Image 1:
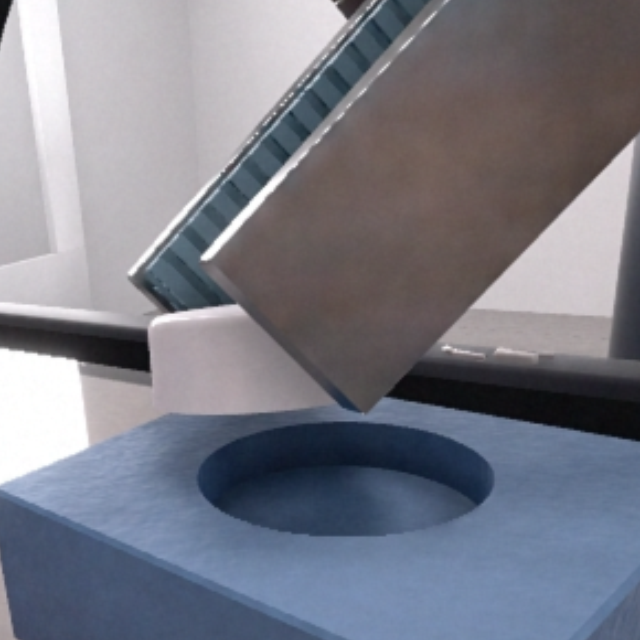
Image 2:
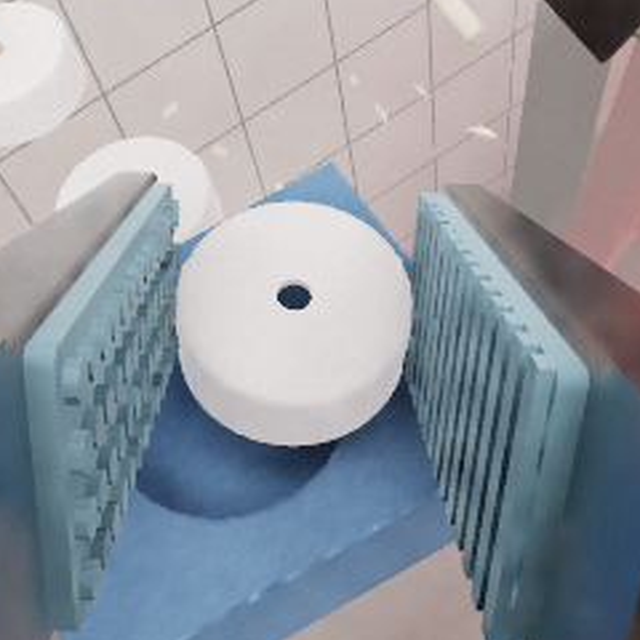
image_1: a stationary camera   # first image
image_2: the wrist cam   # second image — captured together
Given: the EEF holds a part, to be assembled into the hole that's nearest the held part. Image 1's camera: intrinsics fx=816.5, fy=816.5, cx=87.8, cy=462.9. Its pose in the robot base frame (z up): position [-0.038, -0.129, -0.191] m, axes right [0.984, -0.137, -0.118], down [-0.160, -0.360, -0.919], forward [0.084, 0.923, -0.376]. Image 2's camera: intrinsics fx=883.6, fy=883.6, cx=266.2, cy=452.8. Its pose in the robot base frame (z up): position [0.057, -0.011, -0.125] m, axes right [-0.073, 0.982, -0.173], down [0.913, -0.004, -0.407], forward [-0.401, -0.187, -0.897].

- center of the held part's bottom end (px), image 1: [267, 393]
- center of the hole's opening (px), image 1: [338, 470]
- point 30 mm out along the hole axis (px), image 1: [337, 221]
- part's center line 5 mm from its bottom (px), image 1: [265, 355]
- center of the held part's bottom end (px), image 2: [291, 341]
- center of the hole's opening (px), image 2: [226, 403]
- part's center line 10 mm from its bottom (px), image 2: [294, 301]
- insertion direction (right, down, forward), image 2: [0.17, 0.41, 0.90]
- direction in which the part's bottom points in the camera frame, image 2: [0.00, 0.38, 0.93]
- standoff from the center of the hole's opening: 7.9 mm
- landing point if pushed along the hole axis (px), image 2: [299, 370]
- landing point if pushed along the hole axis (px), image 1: [270, 448]

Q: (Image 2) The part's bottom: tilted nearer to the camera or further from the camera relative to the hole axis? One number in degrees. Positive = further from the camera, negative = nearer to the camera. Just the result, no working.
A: 5

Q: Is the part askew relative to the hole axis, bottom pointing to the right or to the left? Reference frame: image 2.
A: left

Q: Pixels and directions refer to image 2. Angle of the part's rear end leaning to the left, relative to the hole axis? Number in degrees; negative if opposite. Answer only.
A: -9

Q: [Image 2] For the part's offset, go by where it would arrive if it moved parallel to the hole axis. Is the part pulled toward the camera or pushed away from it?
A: pushed

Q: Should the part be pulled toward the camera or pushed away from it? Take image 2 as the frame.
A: pulled

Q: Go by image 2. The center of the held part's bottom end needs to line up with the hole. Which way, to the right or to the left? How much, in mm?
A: 11.5 mm left

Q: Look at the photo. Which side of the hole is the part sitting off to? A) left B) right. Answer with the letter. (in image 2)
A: B
